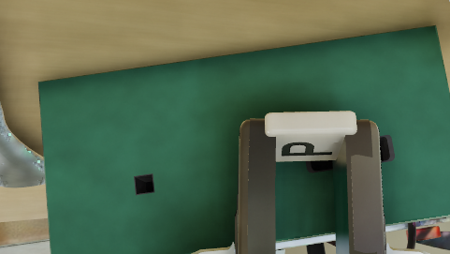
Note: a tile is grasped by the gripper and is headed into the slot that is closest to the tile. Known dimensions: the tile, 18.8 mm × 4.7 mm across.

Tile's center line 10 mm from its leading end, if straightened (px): (305, 144)
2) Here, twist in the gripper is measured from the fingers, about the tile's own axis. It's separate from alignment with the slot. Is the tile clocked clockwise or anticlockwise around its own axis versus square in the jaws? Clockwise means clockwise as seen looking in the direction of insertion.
Anticlockwise
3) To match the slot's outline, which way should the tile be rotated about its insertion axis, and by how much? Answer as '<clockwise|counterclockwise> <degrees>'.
counterclockwise 6
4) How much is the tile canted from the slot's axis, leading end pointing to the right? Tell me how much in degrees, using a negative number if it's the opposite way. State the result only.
-3
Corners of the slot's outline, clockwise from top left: (308, 147), (386, 136), (390, 159), (312, 171)
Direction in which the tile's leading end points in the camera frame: [-0.06, 0.36, 0.93]
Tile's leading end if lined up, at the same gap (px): (354, 144)
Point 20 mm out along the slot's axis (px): (357, 139)
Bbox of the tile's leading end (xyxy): [263, 141, 345, 163]
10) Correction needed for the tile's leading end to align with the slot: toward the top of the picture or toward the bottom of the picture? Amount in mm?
1.8 mm up
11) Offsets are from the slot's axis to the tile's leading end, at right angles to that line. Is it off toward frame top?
No
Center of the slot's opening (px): (349, 153)
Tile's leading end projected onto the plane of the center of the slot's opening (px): (303, 160)
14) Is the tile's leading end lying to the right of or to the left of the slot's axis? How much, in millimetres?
11.5 mm left
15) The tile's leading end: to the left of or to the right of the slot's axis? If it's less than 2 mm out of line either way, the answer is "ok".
Left
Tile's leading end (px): (304, 152)
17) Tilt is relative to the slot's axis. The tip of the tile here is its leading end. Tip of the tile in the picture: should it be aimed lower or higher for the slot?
higher
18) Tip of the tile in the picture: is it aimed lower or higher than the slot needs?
lower
